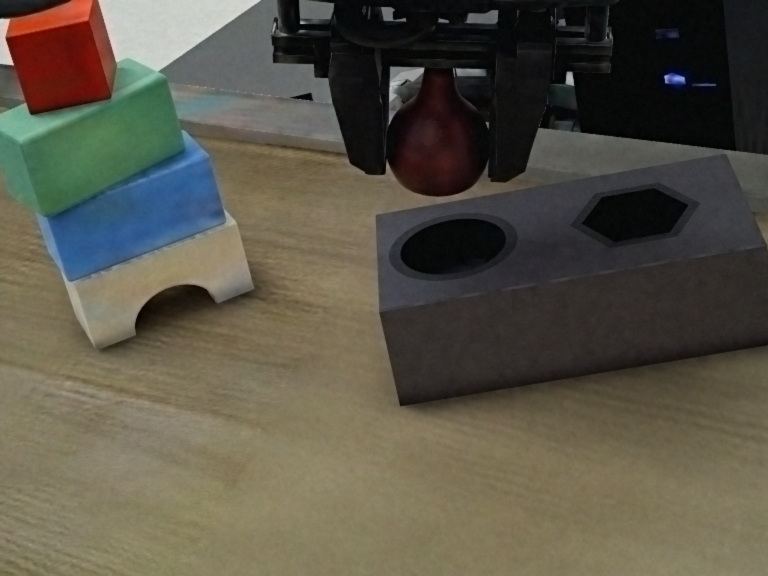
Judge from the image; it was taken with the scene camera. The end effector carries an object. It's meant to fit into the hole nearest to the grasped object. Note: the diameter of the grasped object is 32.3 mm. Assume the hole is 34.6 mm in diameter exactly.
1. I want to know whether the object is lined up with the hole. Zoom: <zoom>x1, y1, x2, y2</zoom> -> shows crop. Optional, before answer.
<zoom>280, 0, 610, 330</zoom>
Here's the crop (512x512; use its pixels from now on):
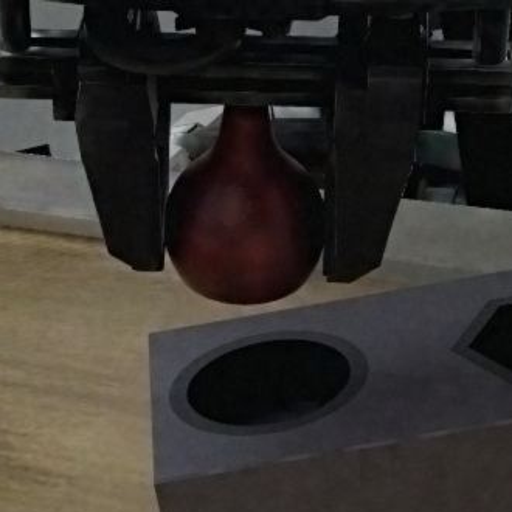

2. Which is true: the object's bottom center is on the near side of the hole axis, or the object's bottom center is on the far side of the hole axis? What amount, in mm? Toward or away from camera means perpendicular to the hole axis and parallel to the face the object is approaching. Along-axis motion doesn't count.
3.0 mm to the near side

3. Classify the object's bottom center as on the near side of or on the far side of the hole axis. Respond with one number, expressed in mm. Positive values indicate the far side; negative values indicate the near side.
-3.0

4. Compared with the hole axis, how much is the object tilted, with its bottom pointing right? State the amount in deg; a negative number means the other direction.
-9.1

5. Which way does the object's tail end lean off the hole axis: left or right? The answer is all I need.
Right

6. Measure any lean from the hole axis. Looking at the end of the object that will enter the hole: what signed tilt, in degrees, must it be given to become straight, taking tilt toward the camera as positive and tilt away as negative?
11.1°

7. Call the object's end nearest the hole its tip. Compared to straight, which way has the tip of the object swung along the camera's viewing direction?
Away from the camera
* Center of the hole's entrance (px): x=268, y=381
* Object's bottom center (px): x=244, y=262
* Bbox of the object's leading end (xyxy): [172, 219, 316, 307]
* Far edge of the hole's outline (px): x=260, y=342
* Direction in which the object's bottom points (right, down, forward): [0.01, 0.75, 0.66]
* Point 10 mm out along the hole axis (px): x=260, y=340

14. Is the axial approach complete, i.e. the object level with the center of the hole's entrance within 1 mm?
No
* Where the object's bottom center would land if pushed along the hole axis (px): x=268, y=388
